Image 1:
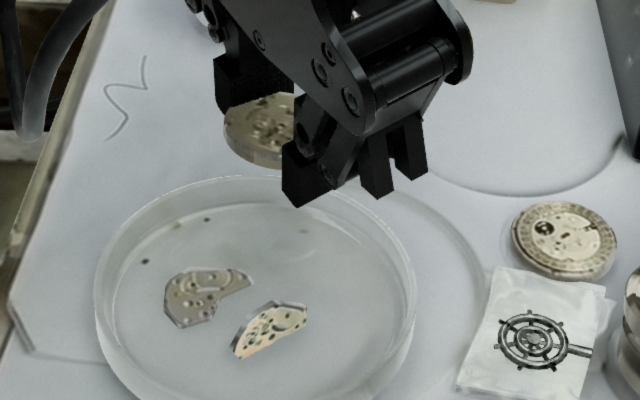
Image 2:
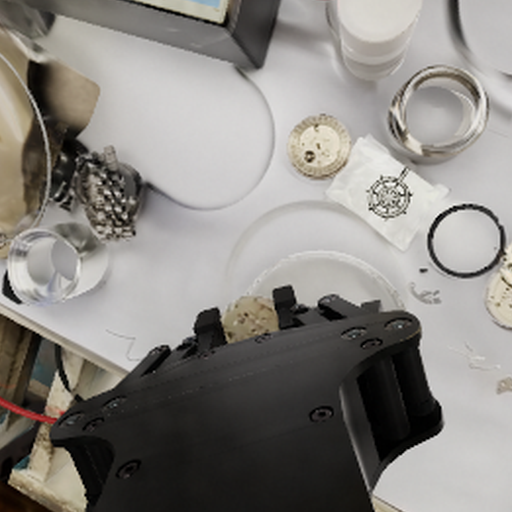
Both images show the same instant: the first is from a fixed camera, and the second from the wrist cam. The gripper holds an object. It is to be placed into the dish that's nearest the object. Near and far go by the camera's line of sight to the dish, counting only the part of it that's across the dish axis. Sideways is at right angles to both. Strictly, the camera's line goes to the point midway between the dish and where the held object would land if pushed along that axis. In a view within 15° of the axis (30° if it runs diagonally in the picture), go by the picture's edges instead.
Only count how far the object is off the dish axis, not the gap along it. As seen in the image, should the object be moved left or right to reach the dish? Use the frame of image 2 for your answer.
Right
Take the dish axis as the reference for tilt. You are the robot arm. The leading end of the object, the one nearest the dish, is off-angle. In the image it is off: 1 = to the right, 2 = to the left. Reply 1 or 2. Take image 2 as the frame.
1
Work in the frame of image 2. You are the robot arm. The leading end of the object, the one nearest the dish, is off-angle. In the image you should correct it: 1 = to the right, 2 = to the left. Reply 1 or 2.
2
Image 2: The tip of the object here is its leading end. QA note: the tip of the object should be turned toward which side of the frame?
Left
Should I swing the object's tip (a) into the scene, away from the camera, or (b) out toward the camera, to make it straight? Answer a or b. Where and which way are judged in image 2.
b
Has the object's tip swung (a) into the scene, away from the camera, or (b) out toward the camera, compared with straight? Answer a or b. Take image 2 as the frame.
a
